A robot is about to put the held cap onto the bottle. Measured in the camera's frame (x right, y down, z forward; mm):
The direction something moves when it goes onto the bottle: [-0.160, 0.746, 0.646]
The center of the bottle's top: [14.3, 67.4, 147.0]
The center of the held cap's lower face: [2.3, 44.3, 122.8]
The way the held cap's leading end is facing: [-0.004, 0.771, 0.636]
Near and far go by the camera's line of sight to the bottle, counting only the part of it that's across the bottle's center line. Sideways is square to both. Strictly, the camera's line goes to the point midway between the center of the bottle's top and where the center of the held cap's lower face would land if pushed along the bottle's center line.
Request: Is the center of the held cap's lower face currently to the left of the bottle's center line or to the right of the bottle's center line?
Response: Left
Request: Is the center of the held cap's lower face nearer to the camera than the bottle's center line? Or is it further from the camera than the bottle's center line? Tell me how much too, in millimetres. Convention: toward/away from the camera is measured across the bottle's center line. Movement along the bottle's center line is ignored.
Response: 9.8 mm nearer
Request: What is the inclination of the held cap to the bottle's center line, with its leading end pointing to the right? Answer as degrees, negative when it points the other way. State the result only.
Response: 8.8
